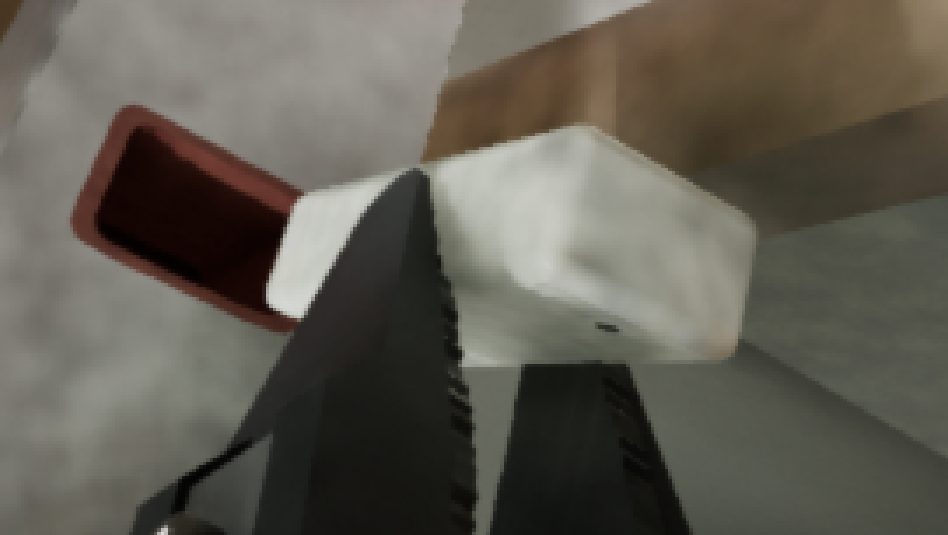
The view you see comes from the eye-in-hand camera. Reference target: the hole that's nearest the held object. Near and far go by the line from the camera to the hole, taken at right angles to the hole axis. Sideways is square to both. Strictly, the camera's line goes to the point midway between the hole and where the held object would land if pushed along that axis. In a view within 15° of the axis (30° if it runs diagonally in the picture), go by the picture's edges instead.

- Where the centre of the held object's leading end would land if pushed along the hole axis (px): (315, 303)

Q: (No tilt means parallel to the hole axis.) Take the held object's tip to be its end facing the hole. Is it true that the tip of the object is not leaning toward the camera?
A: Yes

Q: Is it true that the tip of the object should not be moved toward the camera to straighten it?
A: No

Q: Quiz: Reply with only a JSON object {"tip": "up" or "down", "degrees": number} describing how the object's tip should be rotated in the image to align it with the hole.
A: {"tip": "down", "degrees": 8.1}

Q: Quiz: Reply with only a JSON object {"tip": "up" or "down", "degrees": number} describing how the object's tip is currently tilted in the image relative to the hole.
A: {"tip": "up", "degrees": 8.1}
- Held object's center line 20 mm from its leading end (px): (465, 269)

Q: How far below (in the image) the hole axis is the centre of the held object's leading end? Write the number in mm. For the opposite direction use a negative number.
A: 13.7

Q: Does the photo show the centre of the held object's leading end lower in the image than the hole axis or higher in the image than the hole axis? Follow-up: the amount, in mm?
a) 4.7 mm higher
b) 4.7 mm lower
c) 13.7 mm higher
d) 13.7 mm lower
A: d
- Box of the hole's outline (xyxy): [87, 116, 316, 323]
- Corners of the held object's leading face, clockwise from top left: (294, 190), (453, 263), (423, 371), (255, 305)
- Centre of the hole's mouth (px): (209, 221)

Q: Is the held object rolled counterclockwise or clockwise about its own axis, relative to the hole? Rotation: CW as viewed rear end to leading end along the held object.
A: Counterclockwise

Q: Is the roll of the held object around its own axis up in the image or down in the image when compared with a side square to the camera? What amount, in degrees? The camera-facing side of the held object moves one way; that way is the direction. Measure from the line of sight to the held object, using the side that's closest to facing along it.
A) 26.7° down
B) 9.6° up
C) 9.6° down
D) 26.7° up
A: D

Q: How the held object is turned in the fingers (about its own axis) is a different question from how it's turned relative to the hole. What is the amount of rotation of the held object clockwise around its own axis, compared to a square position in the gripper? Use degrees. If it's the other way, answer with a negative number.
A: -9.7
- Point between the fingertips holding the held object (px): (496, 243)
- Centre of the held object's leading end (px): (360, 283)

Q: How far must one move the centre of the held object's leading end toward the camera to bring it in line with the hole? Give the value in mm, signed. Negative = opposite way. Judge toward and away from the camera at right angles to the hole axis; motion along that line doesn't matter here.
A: 6.9

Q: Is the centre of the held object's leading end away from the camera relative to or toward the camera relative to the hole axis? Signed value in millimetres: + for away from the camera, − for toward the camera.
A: 6.9
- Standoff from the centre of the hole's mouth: 9.7 mm
